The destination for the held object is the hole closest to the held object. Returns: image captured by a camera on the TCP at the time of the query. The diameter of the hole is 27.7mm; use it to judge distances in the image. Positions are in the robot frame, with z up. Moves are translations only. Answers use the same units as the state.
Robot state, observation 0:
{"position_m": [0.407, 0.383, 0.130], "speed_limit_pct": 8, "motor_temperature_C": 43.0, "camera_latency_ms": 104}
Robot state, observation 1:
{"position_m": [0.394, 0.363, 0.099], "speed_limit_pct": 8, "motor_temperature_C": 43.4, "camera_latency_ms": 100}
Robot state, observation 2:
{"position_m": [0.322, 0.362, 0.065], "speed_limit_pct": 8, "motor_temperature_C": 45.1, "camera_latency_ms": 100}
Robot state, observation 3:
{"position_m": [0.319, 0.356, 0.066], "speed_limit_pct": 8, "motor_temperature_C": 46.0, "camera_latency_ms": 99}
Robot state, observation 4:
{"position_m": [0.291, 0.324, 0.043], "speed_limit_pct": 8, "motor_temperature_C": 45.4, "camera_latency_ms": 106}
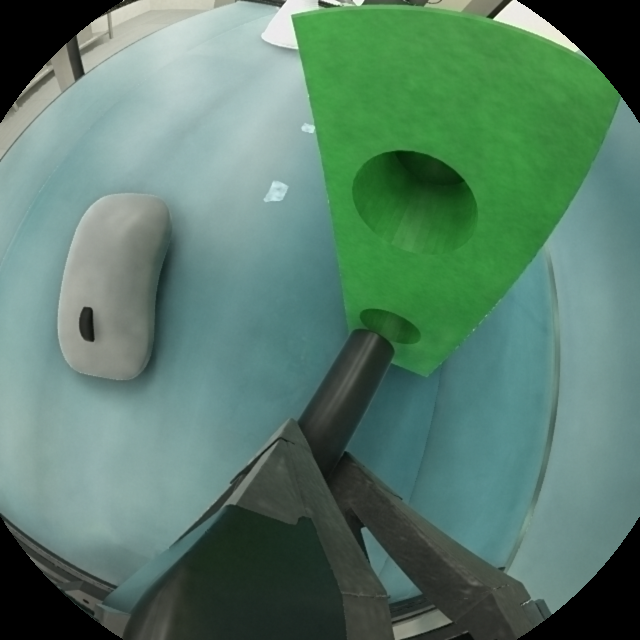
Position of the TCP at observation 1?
[0.394, 0.363, 0.099]
